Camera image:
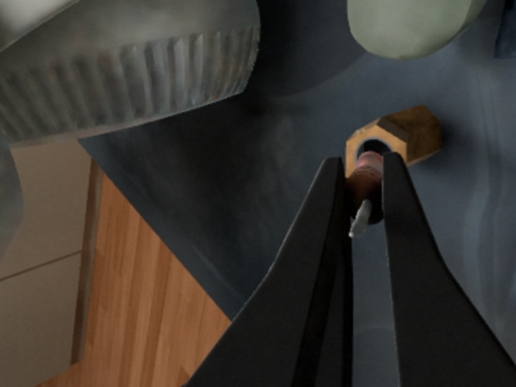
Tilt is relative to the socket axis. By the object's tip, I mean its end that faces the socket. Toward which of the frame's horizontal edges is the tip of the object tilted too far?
Toward the bottom edge
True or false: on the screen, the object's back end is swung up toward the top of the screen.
True
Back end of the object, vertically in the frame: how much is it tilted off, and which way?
5°, up
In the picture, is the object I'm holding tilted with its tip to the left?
Yes
